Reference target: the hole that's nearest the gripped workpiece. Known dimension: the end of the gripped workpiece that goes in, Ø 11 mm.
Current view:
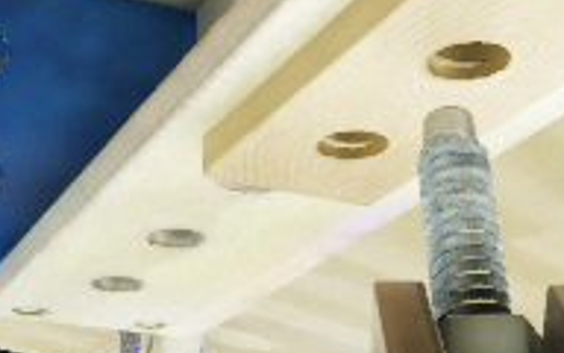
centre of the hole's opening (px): (469, 62)
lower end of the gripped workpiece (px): (447, 120)
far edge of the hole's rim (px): (470, 81)
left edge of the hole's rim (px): (427, 66)
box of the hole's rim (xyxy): [427, 42, 511, 81]
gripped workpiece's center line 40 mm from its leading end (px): (475, 336)
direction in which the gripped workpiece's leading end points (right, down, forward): [-0.02, -0.83, 0.56]

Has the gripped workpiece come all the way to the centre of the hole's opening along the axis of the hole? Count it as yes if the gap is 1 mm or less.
no
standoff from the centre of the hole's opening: 10.2 mm
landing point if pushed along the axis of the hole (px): (443, 64)

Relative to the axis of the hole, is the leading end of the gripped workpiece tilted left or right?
left

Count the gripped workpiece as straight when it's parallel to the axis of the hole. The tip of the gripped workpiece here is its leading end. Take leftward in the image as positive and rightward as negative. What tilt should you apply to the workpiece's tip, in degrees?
-2.5°

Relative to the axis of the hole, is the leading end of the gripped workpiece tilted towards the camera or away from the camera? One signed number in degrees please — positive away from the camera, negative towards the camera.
14.6

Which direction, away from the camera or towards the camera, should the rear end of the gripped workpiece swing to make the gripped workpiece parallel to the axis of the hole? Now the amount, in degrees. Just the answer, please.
away, 14.6°
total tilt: 14.8°
